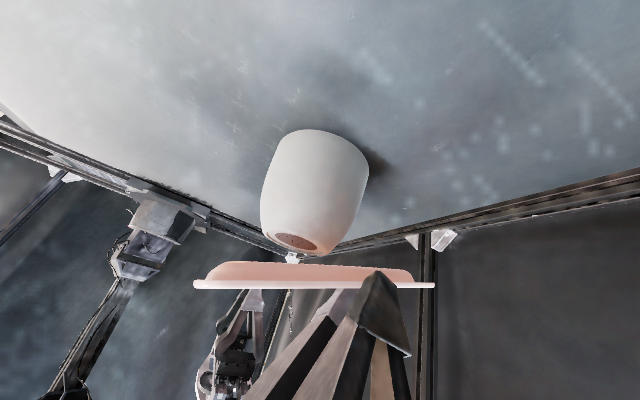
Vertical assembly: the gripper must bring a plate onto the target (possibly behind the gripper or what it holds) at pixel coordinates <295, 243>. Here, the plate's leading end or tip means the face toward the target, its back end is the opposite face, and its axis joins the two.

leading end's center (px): [287, 271]
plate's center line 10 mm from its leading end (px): [286, 282]
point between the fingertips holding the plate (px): [366, 276]
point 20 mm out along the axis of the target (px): [289, 261]
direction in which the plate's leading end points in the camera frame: [0.01, -0.93, 0.37]
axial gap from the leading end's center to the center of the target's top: 30.8 mm
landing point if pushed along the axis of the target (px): [297, 241]

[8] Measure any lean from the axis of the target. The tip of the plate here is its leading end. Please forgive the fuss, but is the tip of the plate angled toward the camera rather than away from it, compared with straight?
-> Yes

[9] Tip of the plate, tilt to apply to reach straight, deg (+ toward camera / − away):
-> -4°

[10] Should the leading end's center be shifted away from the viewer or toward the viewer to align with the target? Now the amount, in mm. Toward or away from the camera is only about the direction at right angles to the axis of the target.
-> Unclear from this view: somewhere between 8.0 mm away and 27.0 mm away. A closer look or another angle would help.

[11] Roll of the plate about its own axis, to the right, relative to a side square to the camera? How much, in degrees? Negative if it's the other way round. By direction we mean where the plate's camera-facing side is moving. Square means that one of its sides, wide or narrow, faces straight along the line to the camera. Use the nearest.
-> 20

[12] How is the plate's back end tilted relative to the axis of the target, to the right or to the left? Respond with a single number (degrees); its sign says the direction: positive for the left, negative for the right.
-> -16

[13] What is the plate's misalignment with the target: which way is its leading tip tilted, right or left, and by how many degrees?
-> Left, 16 degrees
